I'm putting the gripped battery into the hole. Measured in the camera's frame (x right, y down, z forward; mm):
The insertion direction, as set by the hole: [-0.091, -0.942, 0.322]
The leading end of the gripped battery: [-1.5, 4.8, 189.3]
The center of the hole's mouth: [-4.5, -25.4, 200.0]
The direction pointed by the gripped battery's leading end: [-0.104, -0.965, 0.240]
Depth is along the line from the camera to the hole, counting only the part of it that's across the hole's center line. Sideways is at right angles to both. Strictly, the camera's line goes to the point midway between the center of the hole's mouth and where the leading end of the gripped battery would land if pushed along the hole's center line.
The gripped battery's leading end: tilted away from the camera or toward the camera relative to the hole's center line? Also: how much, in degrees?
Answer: 4.9° toward
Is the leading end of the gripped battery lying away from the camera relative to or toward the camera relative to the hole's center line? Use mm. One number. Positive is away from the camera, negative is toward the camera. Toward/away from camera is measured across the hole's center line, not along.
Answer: 0
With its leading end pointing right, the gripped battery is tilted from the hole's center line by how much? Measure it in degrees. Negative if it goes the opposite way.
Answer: -0.7
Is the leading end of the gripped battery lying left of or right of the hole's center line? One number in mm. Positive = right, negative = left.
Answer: 0
